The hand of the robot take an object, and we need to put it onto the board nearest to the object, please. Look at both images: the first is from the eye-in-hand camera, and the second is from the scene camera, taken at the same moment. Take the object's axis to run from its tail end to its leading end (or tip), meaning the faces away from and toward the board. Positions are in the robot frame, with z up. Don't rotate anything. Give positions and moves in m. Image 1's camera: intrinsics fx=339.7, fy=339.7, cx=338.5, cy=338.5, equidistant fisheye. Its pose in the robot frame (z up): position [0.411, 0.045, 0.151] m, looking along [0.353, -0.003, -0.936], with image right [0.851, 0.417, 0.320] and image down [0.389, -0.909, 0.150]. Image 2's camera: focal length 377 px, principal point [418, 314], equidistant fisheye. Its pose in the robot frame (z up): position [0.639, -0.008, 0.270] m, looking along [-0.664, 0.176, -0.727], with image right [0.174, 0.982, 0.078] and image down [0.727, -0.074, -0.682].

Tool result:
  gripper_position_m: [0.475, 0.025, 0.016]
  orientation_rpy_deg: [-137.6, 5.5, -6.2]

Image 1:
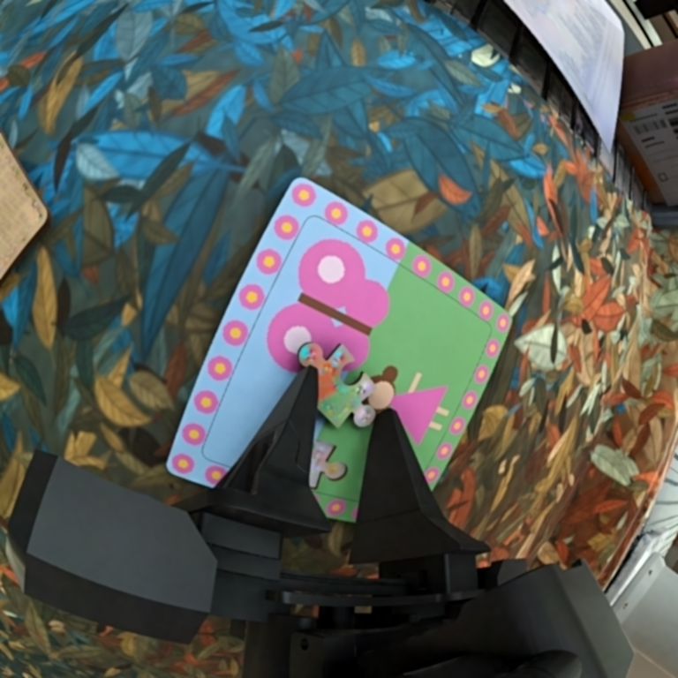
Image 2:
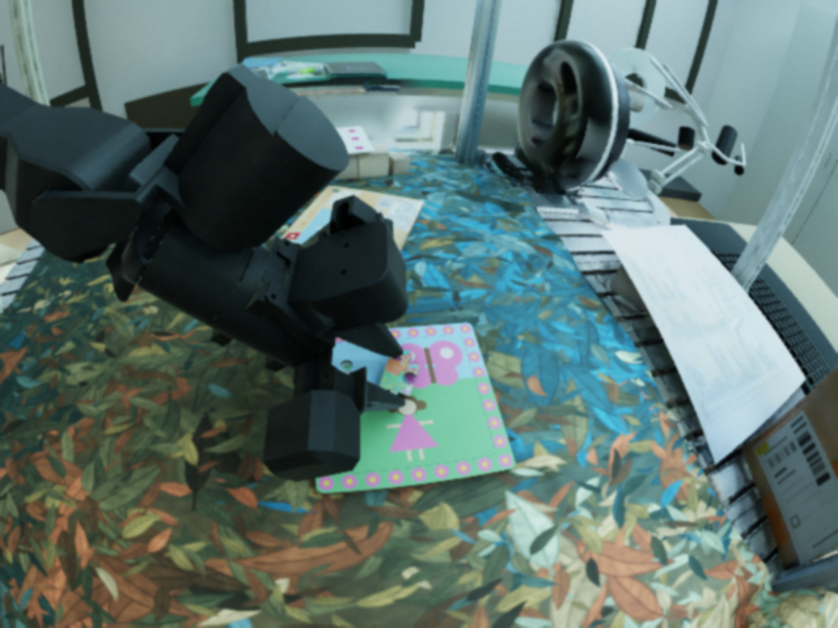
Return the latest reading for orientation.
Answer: [-137.6, 5.5, -6.2]
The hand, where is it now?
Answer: [0.475, 0.025, 0.016]
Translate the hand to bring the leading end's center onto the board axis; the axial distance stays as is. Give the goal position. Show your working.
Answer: Now at [0.475, 0.025, 0.016]
Move by [0.016, 0.003, 0.000]
x: 0.475 + 0.016 = 0.491
y: 0.025 + 0.003 = 0.028
z: 0.016 + 0.000 = 0.016
So: [0.491, 0.028, 0.016]
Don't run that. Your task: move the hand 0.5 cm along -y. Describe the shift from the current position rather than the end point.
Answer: [0.000, -0.005, 0.000]
